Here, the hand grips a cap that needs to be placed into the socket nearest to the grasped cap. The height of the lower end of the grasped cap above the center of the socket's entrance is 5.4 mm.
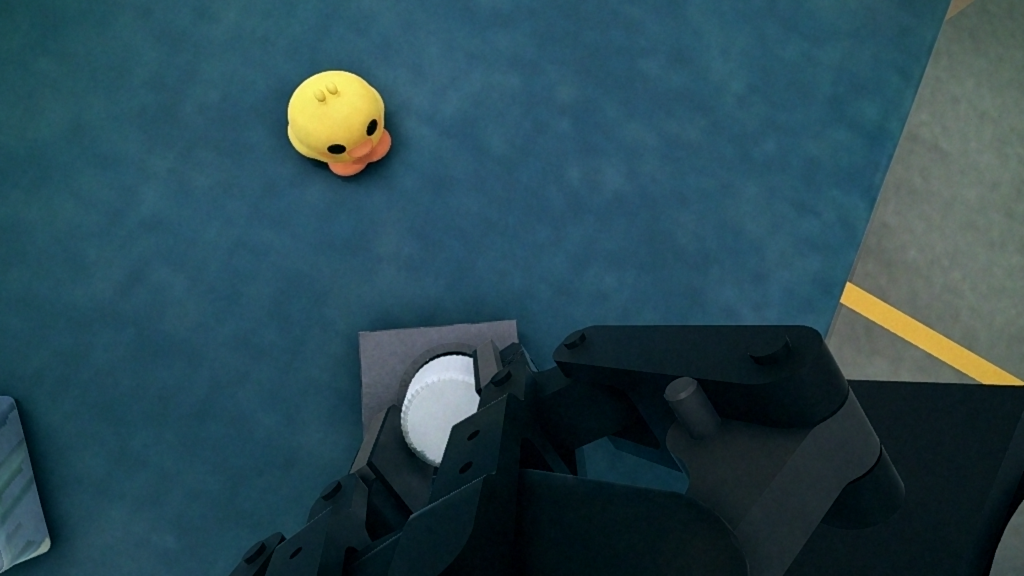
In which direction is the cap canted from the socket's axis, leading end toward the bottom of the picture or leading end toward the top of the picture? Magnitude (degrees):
Up, 17°
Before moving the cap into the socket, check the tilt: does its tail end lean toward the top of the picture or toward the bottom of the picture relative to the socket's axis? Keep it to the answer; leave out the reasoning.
Down
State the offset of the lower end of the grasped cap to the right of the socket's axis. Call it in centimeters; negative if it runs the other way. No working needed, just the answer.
+0.02
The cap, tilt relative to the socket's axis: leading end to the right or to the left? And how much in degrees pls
Right, 2°
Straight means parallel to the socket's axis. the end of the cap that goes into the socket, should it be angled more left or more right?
left
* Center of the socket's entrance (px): [454, 398]
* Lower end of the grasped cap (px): [455, 401]
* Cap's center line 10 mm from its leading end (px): [453, 413]
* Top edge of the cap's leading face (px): [455, 354]
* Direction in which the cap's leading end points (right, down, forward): [-0.07, -0.15, 0.99]
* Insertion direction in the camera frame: [-0.11, 0.14, 0.98]
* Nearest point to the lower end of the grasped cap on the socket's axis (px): [454, 399]
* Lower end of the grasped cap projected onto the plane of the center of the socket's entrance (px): [454, 399]
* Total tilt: 17°
